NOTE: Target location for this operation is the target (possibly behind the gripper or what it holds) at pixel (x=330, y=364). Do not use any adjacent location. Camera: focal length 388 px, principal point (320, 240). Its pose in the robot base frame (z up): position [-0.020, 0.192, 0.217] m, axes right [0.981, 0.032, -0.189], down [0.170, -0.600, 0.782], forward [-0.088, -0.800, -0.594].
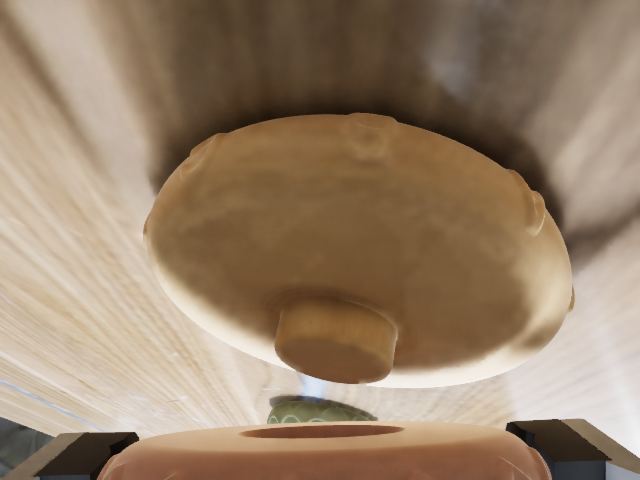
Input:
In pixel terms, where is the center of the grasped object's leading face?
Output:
(321, 430)
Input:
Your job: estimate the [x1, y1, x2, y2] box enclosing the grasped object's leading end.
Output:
[123, 420, 520, 454]
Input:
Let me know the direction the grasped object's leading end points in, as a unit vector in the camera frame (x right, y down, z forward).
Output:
[-0.03, -0.92, 0.38]
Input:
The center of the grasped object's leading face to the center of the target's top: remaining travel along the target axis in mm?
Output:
13.0 mm
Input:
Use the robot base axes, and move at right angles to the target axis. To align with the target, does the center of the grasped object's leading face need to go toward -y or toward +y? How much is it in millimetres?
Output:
0.2 mm +y
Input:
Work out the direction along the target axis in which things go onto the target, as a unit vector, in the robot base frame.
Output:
[0.00, 0.00, -1.00]
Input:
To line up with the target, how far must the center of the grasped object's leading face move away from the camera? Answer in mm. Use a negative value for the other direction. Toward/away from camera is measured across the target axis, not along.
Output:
-0.2
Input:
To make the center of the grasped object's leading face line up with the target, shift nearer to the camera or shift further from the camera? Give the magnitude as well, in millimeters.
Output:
0.2 mm nearer
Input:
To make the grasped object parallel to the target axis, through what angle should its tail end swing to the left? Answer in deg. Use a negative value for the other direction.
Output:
13
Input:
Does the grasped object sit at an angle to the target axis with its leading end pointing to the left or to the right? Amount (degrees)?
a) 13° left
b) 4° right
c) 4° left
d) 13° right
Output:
a
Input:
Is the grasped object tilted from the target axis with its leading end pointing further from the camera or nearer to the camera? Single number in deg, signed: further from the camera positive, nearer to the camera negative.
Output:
-15
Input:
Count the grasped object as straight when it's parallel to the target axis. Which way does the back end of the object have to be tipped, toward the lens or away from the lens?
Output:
Toward the lens
